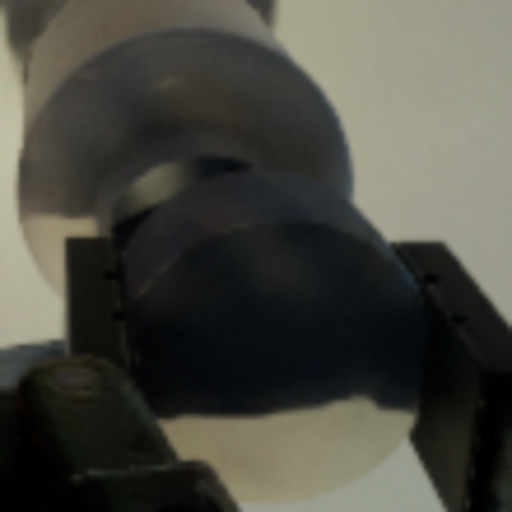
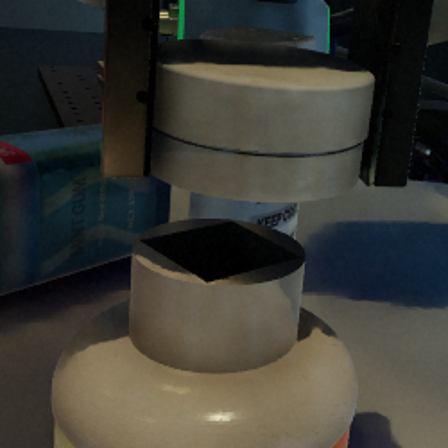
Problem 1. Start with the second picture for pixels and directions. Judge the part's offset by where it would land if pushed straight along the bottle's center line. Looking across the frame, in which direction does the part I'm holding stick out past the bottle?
To the right.
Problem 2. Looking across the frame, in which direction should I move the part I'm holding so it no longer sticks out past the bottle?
To the left.
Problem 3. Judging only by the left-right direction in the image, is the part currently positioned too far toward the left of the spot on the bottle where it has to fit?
No
